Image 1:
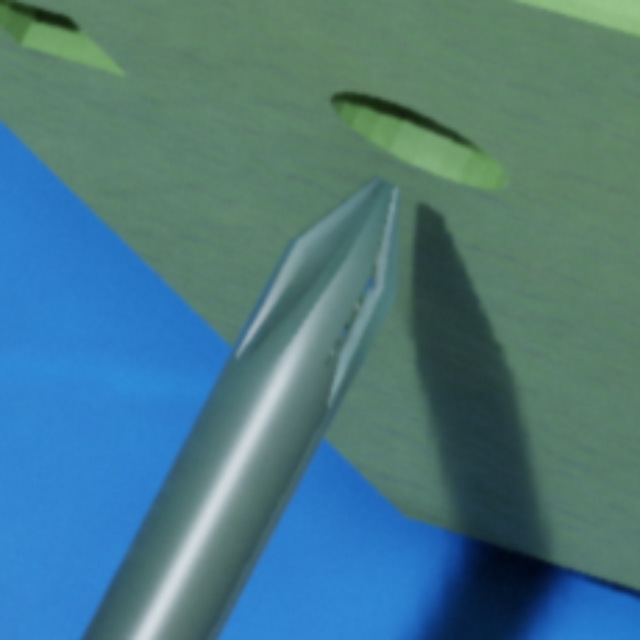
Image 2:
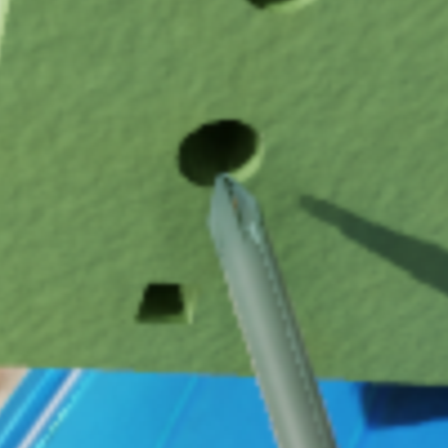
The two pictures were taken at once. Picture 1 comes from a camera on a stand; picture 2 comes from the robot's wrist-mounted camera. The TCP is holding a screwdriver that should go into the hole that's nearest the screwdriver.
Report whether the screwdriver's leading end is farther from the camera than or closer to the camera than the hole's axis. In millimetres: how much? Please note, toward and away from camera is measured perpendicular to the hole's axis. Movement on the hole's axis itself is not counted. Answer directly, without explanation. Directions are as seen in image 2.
0.2 mm farther

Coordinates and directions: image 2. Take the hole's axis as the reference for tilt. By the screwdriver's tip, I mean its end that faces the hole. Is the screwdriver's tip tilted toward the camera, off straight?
Yes.

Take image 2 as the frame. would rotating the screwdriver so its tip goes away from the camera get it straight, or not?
yes

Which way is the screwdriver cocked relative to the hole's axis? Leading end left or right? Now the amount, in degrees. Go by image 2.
1° left
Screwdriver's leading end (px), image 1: (387, 182)
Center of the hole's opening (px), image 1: (419, 140)
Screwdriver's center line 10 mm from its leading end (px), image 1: (296, 356)
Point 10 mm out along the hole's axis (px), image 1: (335, 313)
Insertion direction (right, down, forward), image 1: [0.43, -0.87, 0.23]
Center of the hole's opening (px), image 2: (221, 154)
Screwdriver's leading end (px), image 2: (222, 176)
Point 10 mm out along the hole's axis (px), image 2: (241, 226)
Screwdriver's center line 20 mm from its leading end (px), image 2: (272, 332)
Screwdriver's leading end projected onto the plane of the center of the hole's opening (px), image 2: (216, 157)
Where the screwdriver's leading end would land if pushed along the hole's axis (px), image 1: (410, 135)
